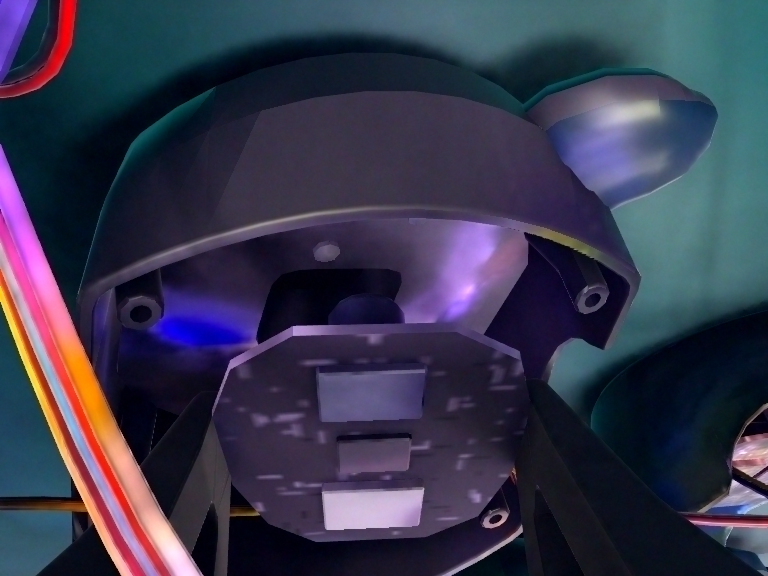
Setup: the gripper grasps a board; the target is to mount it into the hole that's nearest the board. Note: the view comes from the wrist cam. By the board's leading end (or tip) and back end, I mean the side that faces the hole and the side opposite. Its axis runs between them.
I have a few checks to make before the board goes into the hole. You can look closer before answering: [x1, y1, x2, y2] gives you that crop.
[200, 220, 550, 570]
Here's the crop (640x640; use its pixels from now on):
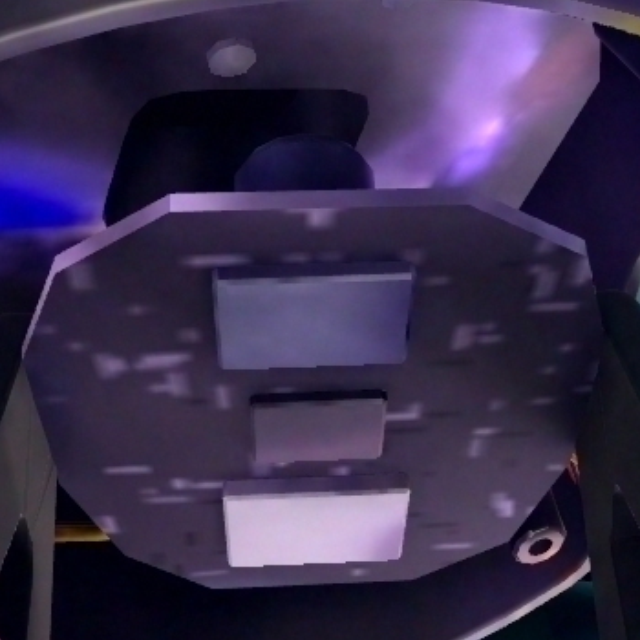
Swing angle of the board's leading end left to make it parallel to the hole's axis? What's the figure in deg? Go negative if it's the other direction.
11
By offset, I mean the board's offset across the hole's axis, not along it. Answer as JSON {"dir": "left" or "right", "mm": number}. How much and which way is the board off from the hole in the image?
{"dir": "right", "mm": 5.7}
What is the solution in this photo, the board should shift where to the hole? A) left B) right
A
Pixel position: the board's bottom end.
(303, 167)
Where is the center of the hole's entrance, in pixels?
(234, 165)
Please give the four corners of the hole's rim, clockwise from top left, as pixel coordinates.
(137, 90), (383, 86), (315, 229), (92, 240)
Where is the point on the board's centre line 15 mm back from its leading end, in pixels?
(311, 321)
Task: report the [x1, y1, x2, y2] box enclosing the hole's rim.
[92, 86, 383, 240]
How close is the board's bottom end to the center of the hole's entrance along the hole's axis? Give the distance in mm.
1.8 mm
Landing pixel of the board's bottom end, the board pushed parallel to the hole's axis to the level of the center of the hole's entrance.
(298, 150)
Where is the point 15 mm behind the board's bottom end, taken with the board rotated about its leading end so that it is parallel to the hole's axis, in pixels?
(346, 317)
